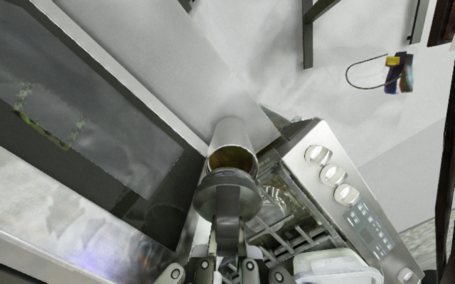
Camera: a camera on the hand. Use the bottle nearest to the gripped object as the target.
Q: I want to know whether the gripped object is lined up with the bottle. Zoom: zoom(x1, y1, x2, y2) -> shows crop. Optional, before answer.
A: zoom(120, 100, 290, 270)
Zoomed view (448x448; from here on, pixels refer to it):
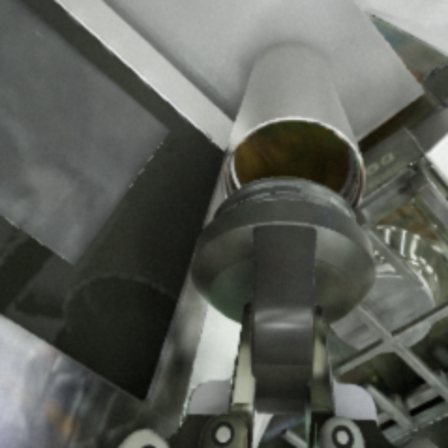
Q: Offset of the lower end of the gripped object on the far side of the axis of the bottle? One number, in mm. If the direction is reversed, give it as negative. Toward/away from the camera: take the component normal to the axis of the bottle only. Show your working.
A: Leading end at (284, 221), bottle at (293, 184)
Gap along the axis ≈ 19.5 mm
Pushed straight in, it lands at (284, 197)
Its miss has a component of 12.9 px away from the camera
Scale that way ≈ 1.67 px/mm
Offset = 12.9 / 1.67 = 7.7 mm
So: 7.7
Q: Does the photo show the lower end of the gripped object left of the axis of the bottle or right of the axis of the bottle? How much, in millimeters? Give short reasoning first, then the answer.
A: Leading end at (284, 221), bottle at (293, 184)
Gap along the axis ≈ 19.5 mm
Pushed straight in, it lands at (284, 197)
Its miss has a component of 9.0 px left
Scale that way ≈ 1.95 px/mm
Offset = 9.0 / 1.95 = 4.6 mm
So: Left, 4.6 mm
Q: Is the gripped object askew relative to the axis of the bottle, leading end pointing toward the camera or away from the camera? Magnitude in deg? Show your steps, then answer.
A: Leading end at (284, 221)
50 mm back along its center line: (282, 335)
If it were straight, that would be at (283, 312)
The difference has a component of 28.1 px away from the camera
At about 2.08 px/mm, that's 28.1 / 2.08 = 13.5 mm
Its back end leans asin(13.5 / 50) = 16° that way, so its leading end points toward the camera
So: Toward, 16 deg
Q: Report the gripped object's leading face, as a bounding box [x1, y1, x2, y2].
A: [218, 174, 350, 258]
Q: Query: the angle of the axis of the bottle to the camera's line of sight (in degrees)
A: 32 deg
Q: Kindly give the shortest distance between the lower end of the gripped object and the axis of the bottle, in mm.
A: 9.0 mm
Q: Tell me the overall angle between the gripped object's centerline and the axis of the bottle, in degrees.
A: 16 deg
